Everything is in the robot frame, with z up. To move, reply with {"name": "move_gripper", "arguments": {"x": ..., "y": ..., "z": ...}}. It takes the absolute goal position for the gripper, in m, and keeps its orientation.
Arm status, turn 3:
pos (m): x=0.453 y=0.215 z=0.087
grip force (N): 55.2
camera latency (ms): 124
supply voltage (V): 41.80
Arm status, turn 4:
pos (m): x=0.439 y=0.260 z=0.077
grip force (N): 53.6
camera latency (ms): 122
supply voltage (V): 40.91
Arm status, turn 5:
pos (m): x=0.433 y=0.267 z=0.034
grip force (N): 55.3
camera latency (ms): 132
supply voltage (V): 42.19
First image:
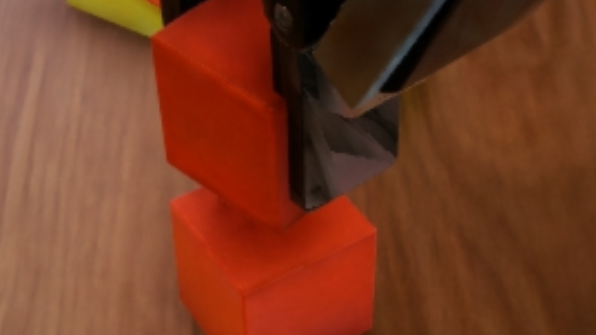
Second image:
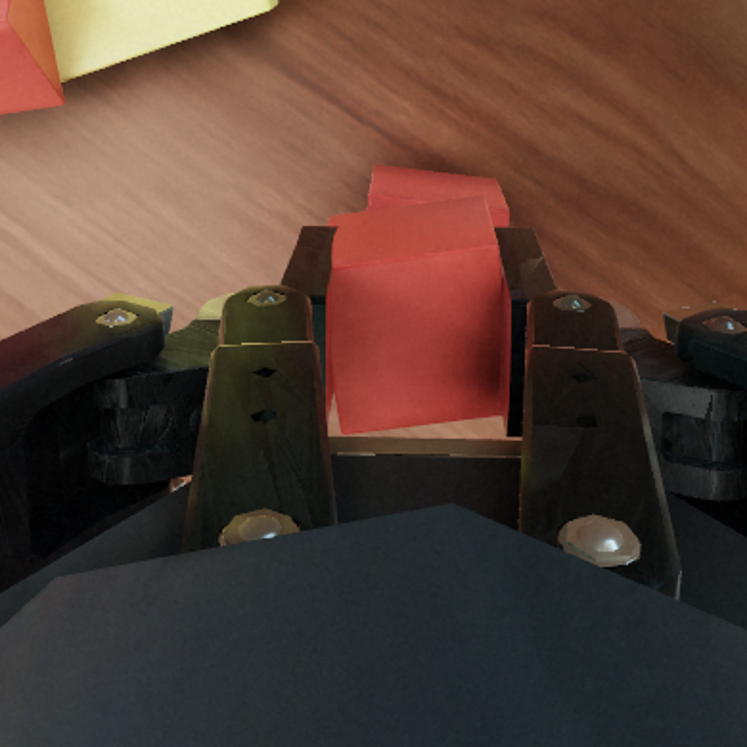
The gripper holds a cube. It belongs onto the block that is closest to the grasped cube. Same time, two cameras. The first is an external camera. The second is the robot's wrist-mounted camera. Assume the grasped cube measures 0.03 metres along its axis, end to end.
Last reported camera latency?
132 ms
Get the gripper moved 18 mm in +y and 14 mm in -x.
{"name": "move_gripper", "arguments": {"x": 0.419, "y": 0.285, "z": 0.034}}
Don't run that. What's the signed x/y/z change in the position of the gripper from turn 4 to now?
x=-0.006 y=0.007 z=-0.043
